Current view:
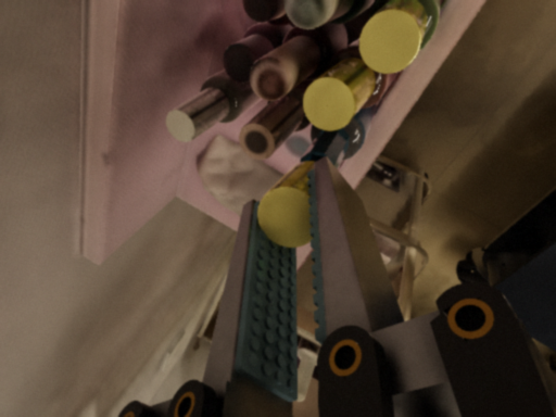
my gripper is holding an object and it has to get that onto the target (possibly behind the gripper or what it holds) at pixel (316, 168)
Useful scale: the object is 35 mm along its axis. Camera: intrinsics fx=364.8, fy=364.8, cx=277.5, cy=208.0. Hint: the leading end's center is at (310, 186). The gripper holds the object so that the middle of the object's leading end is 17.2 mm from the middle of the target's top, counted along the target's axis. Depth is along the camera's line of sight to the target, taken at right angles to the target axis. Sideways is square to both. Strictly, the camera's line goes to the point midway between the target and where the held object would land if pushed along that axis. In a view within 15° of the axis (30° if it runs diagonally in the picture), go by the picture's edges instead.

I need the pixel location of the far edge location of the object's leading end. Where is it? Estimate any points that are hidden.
(298, 207)
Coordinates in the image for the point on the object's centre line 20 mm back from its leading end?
(299, 202)
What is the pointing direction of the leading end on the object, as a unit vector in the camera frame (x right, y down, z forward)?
[0.28, -0.33, 0.90]
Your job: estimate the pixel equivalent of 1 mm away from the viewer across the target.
2.0
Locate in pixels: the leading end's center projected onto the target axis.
(305, 187)
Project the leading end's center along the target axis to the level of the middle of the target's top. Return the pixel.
(322, 167)
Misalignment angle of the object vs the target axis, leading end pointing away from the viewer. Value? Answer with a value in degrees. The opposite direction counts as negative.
14
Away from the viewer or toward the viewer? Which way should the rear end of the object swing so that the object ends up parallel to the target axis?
Away
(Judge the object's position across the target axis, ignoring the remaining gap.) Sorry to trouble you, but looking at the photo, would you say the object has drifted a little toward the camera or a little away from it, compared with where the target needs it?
toward
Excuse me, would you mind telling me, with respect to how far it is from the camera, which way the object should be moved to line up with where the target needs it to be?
Farther from the camera
